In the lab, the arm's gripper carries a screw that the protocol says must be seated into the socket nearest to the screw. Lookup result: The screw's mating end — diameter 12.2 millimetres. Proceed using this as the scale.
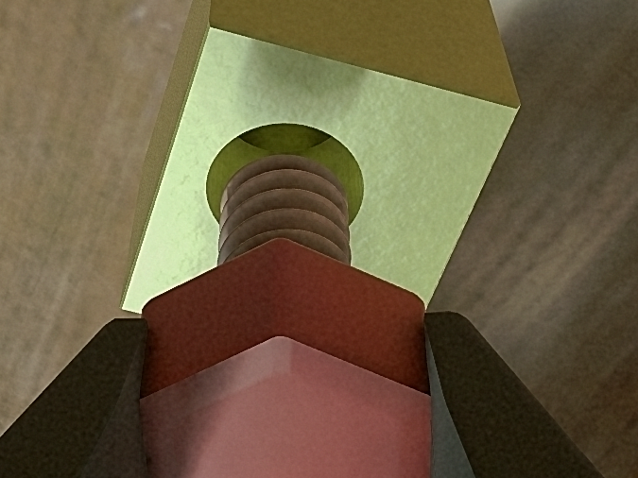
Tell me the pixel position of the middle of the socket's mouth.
(284, 190)
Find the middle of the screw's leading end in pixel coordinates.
(284, 200)
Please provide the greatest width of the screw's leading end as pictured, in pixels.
126 px
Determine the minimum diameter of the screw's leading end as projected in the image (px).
101 px
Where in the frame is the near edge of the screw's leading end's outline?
(283, 148)
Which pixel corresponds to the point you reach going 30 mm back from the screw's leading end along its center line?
(285, 431)
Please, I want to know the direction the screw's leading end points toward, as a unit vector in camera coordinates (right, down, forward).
[0.02, -0.52, 0.85]
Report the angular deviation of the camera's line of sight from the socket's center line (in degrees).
35°
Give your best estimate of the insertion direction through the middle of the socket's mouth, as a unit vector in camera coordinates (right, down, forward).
[0.02, -0.50, 0.87]
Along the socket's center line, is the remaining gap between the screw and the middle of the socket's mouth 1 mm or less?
No
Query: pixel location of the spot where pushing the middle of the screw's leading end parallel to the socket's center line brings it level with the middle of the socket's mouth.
(283, 145)
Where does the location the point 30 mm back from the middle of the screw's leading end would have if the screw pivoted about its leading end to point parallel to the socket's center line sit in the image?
(284, 425)
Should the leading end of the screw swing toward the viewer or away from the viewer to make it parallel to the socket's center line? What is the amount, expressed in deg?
Away, 1°
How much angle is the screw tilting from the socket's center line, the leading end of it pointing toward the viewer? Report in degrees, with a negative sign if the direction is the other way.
+1
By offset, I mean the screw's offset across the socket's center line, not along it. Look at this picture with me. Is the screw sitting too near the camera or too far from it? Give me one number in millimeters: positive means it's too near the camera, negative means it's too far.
+5.5 mm
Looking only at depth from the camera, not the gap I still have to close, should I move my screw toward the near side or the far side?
Toward the far side.
